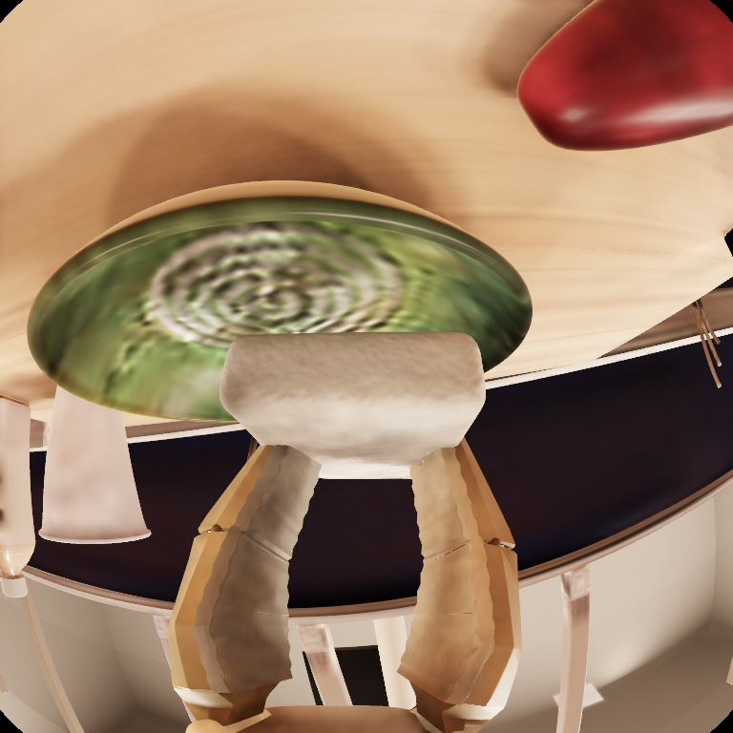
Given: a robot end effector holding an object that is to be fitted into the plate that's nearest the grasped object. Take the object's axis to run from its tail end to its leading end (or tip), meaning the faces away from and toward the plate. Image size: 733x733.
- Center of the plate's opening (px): (280, 380)
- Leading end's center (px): (356, 402)
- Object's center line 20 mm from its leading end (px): (356, 454)
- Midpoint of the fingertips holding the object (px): (359, 419)
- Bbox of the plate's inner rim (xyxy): [37, 221, 515, 421]
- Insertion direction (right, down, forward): [-0.15, -0.95, 0.29]
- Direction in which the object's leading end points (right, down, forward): [0.00, -0.89, 0.45]
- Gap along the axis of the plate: 15.8 mm
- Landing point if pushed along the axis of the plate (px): (351, 363)
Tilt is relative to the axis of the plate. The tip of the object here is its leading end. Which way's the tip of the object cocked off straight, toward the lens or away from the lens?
Away
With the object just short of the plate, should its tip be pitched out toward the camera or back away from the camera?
Out toward the camera
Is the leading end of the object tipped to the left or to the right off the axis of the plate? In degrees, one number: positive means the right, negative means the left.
9
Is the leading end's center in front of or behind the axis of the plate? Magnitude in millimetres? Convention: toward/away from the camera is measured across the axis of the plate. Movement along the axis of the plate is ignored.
In front, 13.3 mm
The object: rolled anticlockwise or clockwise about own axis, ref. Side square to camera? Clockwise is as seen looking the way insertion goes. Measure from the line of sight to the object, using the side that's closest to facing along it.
Anticlockwise
